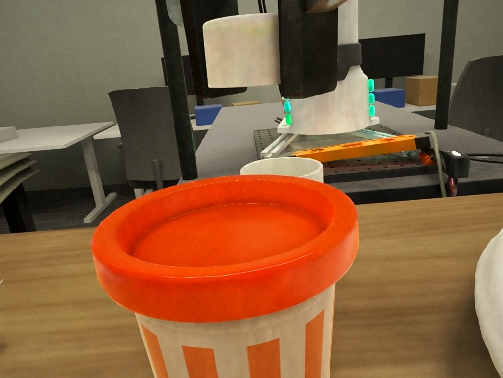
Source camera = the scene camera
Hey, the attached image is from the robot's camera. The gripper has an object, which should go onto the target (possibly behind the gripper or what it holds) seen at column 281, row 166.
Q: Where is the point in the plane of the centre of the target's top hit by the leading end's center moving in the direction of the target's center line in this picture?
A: [263, 167]
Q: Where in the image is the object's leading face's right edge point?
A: [305, 80]
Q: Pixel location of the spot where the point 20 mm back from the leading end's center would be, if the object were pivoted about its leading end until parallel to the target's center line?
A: [252, 19]
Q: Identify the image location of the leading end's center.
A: [257, 84]
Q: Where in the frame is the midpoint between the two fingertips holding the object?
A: [263, 98]
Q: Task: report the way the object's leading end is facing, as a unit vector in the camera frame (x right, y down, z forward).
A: [0.07, 0.95, 0.31]
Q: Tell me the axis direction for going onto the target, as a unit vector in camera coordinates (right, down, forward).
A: [0.09, 0.94, 0.33]
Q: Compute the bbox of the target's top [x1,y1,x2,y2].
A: [240, 156, 322, 179]
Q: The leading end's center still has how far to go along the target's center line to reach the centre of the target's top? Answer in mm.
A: 29.2 mm
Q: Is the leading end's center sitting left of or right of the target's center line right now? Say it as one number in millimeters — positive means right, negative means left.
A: -6.3
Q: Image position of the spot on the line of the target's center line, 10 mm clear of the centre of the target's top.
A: [279, 139]
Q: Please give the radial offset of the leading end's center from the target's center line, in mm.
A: 6.4 mm
